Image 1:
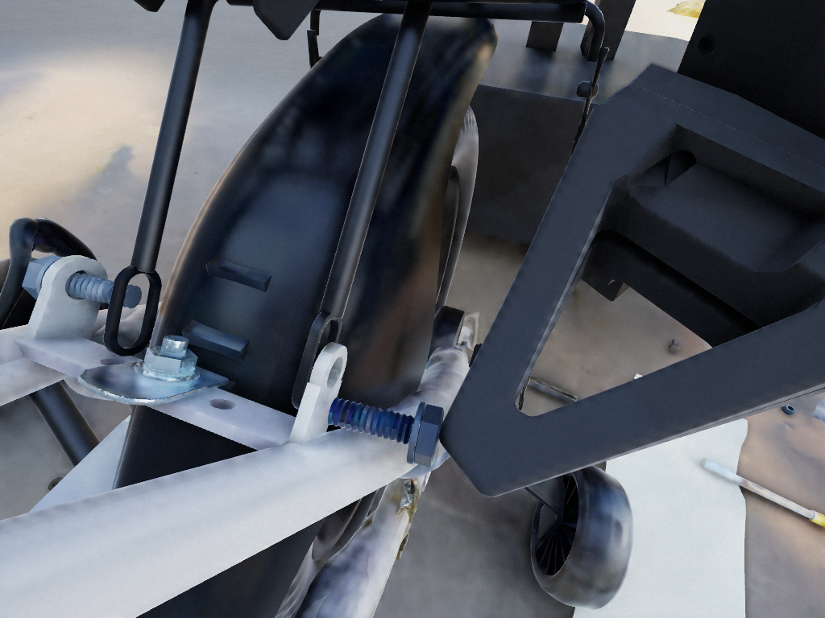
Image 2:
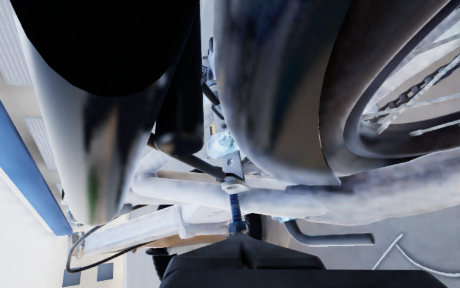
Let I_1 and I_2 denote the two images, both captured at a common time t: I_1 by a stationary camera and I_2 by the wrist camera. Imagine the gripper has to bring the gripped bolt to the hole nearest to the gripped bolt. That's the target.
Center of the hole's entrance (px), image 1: x=335, y=372
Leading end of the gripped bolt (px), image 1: x=333, y=410
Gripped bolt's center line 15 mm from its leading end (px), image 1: x=404, y=428
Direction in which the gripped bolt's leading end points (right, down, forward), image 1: [-0.97, -0.20, 0.16]
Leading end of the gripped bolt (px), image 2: x=233, y=195
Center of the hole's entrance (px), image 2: x=232, y=187
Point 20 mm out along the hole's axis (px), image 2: x=237, y=222
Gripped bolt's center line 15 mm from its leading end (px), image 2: x=237, y=220
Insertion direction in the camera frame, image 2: [-0.14, -0.89, 0.44]
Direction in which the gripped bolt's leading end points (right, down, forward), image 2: [-0.14, -0.85, 0.51]
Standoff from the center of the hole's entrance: 3 mm
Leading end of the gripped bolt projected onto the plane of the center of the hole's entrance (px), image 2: x=232, y=190
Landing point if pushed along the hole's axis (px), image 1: x=321, y=406

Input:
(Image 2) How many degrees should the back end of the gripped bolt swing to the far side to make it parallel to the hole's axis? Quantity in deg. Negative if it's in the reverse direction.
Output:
+4

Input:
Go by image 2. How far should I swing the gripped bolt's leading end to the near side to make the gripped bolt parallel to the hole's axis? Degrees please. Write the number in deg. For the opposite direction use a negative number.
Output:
+4

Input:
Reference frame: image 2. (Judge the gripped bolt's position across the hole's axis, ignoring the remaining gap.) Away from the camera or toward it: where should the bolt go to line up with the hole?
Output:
Toward it

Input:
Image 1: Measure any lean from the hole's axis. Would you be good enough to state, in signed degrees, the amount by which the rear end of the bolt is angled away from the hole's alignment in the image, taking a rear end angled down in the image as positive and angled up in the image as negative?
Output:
-4°

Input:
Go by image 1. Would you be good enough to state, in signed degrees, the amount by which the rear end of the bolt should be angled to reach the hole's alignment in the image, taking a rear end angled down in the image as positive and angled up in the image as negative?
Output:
+4°

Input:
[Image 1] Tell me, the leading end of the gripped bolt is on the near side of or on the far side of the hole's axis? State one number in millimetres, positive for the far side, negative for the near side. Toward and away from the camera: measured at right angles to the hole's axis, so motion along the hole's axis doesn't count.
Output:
-1
